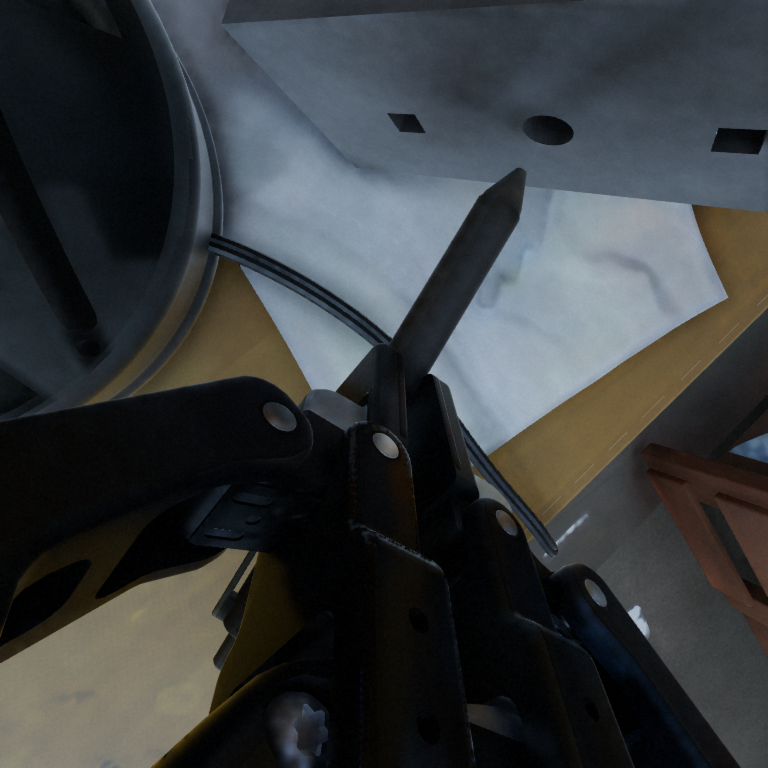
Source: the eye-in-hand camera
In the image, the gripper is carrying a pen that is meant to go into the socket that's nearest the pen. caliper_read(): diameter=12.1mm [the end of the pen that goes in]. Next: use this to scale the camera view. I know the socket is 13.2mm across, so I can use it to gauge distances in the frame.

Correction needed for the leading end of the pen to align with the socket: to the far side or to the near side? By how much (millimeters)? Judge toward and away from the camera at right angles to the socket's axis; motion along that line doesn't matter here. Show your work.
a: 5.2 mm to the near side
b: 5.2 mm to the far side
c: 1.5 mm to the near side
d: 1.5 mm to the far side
Leading end at (521, 170), socket at (547, 131)
Gap along the axis ≈ 12.2 mm
Pushed straight in, it lands at (537, 125)
Its miss has a component of 3.4 px to the near side
Scale that way ≈ 2.21 px/mm
Offset = 3.4 / 2.21 = 1.5 mm
=> d
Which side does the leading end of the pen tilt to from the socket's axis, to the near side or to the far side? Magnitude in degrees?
far side, 8°
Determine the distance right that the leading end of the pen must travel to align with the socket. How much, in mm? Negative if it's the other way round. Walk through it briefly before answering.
Leading end at (521, 170), socket at (547, 131)
Gap along the axis ≈ 12.2 mm
Pushed straight in, it lands at (537, 125)
Its miss has a component of 12.0 px left
Scale that way ≈ 3.92 px/mm
Offset = 12.0 / 3.92 = 3.1 mm
=> +3.1
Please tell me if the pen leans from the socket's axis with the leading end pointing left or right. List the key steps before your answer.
Leading end at (521, 170)
50 mm back along its center line: (423, 333)
If it were straight, that would be at (460, 354)
The difference has a component of 40.4 px left
At about 3.93 px/mm, that's 40.4 / 3.93 = 10.3 mm
Its back end leans asin(10.3 / 50) = 12° that way, so its leading end points right
=> right
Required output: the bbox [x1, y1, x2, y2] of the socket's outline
[522, 115, 573, 145]
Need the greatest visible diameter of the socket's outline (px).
52 px
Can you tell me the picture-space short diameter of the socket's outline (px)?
29 px
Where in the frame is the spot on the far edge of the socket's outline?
(542, 144)
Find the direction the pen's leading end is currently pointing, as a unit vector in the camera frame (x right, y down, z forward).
[0.52, -0.85, 0.08]
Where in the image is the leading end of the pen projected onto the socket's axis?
(532, 176)
